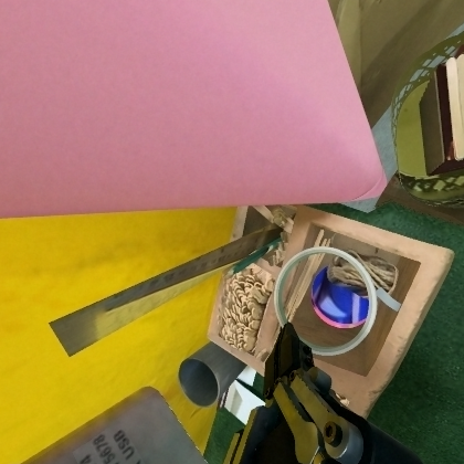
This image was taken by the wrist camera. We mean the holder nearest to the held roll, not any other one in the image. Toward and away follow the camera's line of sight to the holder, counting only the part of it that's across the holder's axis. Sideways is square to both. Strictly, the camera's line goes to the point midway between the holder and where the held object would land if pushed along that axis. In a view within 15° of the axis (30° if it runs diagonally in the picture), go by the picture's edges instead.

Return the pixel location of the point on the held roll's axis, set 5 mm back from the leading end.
(318, 298)

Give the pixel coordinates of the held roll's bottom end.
(321, 298)

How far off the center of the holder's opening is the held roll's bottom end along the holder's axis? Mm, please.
Unclear from this far: about 19 to 40 mm. A closer look would help.

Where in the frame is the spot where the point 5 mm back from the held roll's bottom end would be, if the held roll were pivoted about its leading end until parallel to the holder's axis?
(320, 300)

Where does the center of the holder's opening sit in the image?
(335, 305)

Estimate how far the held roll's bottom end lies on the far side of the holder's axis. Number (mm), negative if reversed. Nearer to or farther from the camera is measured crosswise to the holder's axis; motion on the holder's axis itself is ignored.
-9.2

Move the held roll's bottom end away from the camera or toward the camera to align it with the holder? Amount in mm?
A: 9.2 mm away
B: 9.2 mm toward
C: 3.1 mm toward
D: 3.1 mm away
A

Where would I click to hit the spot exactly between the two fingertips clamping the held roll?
(286, 323)

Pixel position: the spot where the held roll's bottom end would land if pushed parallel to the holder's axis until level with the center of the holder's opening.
(325, 290)

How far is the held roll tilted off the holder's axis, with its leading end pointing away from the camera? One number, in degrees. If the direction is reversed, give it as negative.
8.7

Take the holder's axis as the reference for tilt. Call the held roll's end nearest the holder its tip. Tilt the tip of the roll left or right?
Left
